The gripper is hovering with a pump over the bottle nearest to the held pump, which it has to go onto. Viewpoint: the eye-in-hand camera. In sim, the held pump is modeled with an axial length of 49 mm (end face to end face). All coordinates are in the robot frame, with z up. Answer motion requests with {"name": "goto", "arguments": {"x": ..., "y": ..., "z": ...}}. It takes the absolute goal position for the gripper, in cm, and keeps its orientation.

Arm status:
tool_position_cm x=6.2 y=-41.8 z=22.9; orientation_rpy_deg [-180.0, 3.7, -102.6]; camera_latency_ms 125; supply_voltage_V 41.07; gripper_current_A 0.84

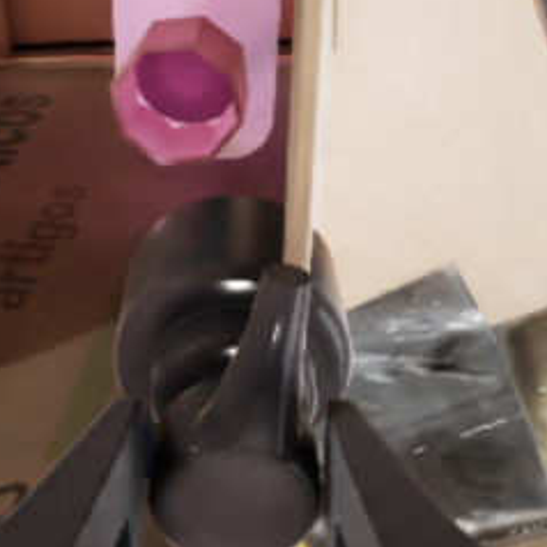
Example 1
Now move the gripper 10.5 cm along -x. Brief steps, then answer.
Now at x=6.2 y=-41.8 z=22.9
Move by x=-10.5 y=0.0 z=0.0
x: 6.2 - 10.5 = -4.3
y: -41.8 + 0.0 = -41.8
z: 22.9 + 0.0 = 22.9
So: {"name": "goto", "arguments": {"x": -4.3, "y": -41.8, "z": 22.9}}
